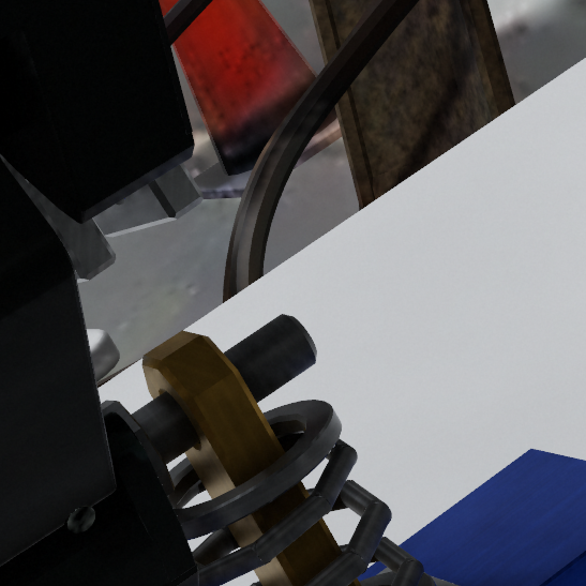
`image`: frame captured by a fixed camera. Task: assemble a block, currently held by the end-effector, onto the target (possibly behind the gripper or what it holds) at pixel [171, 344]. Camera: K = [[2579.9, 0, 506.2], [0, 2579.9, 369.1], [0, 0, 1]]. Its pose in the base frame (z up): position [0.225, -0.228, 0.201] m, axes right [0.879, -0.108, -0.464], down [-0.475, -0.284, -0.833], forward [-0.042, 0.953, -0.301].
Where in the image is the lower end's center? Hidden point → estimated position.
x=113, y=249
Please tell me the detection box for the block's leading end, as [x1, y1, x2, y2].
[21, 198, 208, 298]
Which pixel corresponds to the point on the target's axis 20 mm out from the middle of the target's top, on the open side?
x=93, y=213
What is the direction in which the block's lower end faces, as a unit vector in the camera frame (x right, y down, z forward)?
[0.51, 0.83, 0.23]
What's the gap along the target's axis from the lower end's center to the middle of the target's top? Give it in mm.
14.8 mm
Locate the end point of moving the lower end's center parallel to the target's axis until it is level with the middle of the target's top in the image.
x=171, y=346
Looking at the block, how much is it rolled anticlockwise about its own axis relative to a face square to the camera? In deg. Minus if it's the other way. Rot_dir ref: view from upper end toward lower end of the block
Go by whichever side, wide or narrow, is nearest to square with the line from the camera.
19
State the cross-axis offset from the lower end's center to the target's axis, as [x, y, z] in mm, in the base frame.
[0.1, 0.3, 0.0]
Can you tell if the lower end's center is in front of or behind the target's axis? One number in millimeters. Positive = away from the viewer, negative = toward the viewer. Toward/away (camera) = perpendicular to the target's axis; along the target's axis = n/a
-0.3
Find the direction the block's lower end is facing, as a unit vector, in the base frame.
[0.05, -0.07, -1.00]
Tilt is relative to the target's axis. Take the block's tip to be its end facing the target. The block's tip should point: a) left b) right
a
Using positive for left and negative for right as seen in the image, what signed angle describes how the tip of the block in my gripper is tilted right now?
-2°
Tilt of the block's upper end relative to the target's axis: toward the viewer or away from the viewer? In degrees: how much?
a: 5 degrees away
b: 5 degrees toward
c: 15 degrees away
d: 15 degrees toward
a
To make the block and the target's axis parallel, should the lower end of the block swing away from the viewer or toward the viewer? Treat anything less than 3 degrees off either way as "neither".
Away
